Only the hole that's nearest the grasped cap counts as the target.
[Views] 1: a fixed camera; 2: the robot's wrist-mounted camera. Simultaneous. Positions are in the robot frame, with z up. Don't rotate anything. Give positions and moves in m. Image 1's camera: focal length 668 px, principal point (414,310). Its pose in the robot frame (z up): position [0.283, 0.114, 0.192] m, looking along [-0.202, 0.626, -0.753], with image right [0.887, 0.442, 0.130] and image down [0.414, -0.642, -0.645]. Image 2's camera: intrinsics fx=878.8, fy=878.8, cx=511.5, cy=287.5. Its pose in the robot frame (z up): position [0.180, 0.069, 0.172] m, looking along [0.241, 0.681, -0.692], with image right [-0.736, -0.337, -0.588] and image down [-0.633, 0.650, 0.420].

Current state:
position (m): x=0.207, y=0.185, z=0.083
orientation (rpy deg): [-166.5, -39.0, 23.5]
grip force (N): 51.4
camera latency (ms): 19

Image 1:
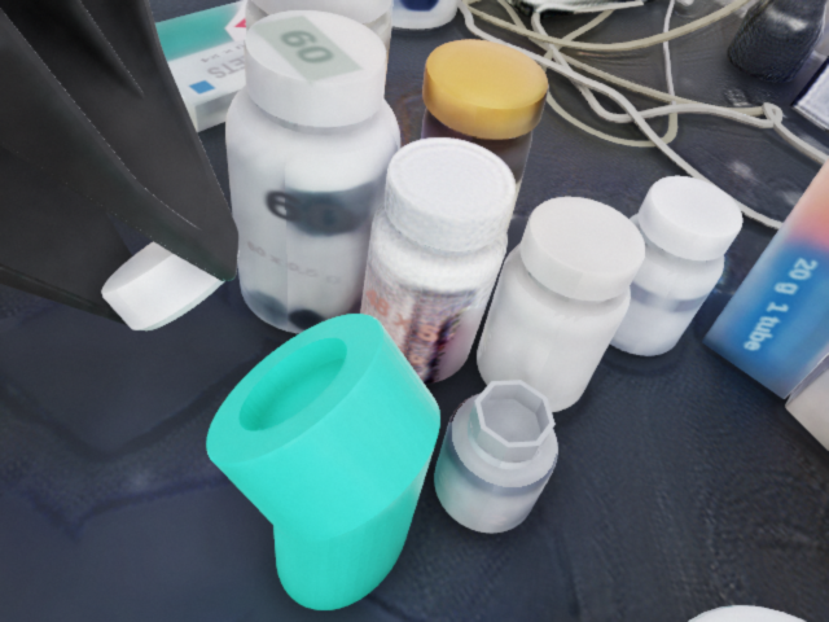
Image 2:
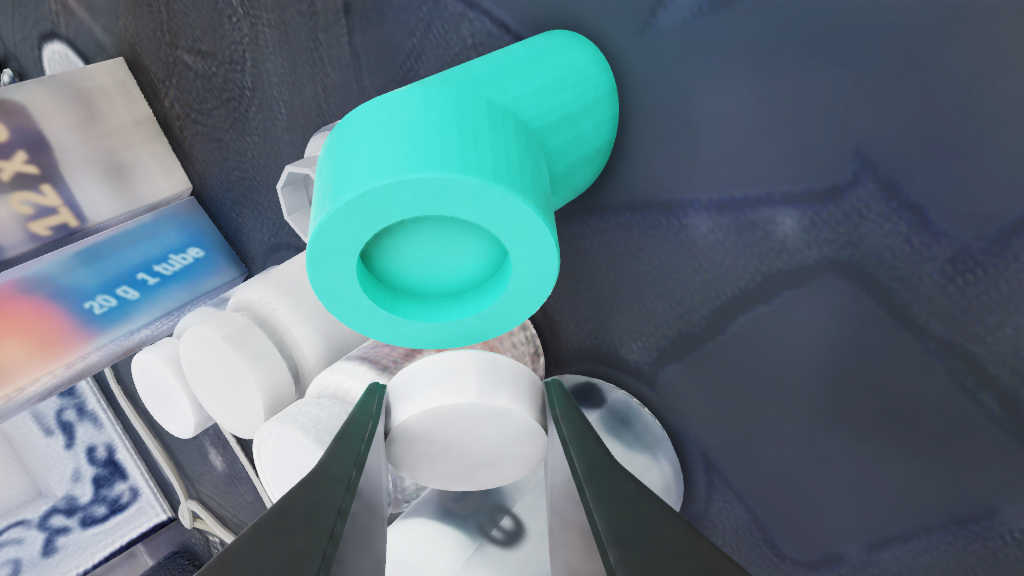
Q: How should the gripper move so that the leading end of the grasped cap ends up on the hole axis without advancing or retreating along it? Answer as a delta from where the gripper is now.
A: x=0.003, y=0.003, z=0.003

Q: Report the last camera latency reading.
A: 19 ms
